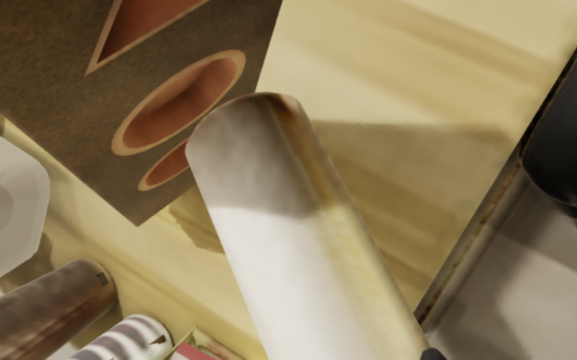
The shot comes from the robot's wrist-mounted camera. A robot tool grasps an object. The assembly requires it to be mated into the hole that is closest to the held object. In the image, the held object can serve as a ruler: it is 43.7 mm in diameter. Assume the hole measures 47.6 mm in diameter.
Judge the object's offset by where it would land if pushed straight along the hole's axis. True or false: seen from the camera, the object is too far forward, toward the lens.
False

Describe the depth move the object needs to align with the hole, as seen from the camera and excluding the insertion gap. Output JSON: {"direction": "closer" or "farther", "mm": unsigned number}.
{"direction": "closer", "mm": 3}

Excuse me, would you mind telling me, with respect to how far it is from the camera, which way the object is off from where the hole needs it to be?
Too far from the camera

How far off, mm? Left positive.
-12 mm

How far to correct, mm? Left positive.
12 mm

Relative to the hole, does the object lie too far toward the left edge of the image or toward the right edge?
It lies too far toward the right edge.

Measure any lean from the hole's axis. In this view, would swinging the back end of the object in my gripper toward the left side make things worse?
Yes

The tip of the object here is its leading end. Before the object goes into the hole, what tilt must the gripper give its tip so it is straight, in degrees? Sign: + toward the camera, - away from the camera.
+16.8°
